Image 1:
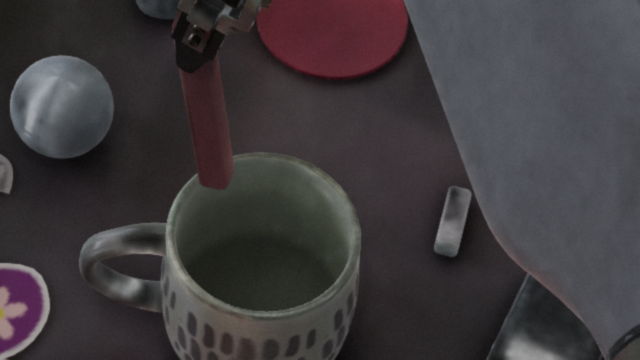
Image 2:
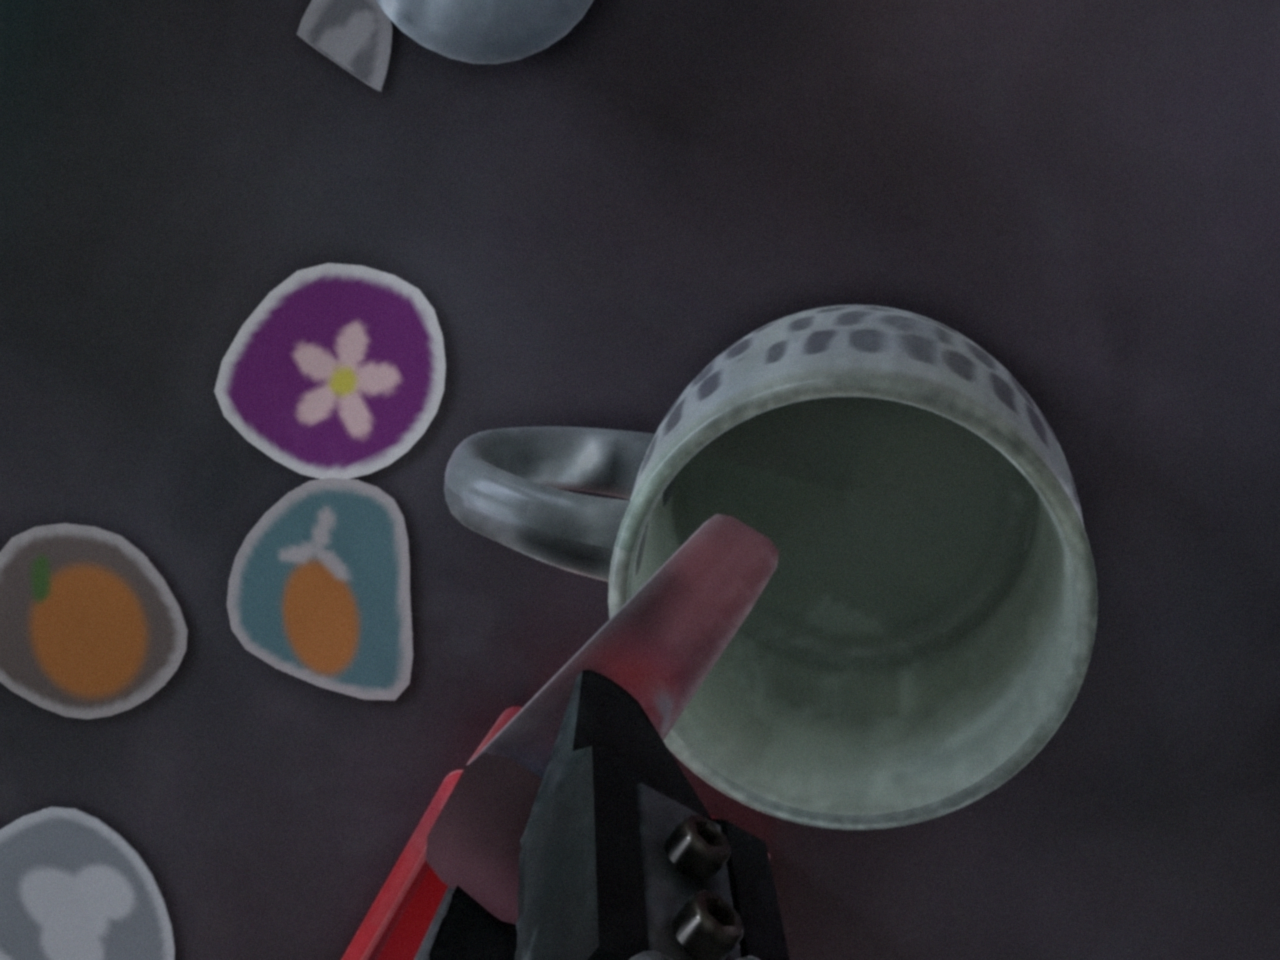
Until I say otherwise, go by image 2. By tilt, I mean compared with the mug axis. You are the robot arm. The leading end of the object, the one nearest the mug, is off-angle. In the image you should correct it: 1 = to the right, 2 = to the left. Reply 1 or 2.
2

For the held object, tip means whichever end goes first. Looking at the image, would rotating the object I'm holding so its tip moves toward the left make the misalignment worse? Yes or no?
No

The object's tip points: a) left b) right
b

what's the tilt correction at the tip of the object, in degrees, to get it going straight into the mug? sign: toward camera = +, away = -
+3°

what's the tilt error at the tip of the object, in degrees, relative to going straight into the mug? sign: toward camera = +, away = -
-3°

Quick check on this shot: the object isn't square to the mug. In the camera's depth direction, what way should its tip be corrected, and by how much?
Toward the camera, 3°

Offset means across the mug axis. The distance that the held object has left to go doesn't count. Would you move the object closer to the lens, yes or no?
No

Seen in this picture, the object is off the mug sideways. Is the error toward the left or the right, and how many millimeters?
Toward the left, 23.0 mm

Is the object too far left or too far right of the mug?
left
